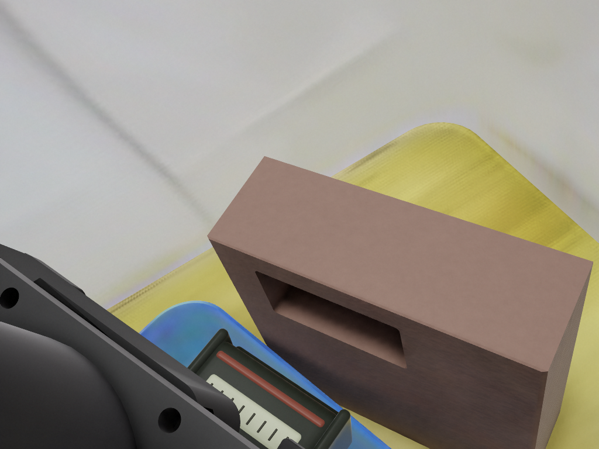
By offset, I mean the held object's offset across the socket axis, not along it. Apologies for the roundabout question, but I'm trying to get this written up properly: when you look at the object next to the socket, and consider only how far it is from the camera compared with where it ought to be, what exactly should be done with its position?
Move it closer to the camera

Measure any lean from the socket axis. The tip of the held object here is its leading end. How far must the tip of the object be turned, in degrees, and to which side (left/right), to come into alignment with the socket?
6 degrees, left

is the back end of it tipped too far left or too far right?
left

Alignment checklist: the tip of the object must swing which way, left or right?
left

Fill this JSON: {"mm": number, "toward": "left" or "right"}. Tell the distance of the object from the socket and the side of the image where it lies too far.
{"mm": 1.4, "toward": "left"}
